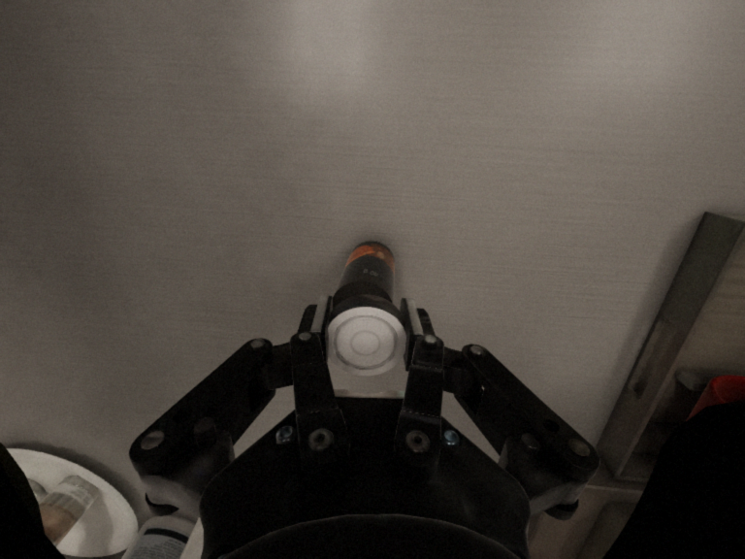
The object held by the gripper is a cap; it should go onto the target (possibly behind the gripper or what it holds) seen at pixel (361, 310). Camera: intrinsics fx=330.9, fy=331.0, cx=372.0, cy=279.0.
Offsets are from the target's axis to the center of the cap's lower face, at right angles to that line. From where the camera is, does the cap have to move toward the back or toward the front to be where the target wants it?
back
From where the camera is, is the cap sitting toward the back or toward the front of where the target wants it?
front
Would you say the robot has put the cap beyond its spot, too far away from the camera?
No
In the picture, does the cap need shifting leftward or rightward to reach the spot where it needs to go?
It needs shifting leftward.
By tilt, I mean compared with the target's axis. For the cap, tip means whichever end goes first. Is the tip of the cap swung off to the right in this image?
No.
